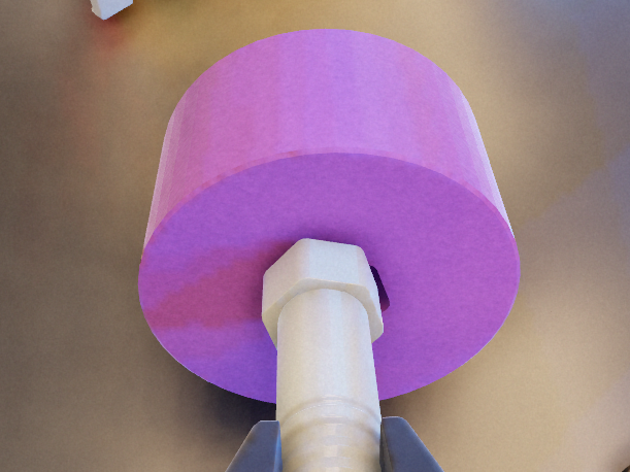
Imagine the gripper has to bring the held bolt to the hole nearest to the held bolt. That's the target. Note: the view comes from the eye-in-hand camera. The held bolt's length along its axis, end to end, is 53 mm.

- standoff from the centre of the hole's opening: 3 mm
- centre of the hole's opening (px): [330, 299]
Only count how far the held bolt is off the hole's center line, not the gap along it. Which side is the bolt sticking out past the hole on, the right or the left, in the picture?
left
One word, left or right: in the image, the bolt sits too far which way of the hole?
left
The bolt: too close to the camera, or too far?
Too close
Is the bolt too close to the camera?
Yes.
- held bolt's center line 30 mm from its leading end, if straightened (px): [328, 432]
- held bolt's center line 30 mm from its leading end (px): [328, 412]
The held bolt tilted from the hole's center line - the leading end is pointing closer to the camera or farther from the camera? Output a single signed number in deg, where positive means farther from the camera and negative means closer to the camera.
9
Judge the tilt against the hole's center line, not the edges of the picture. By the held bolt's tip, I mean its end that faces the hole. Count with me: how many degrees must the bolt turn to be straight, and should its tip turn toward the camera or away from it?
9 degrees, toward the camera.
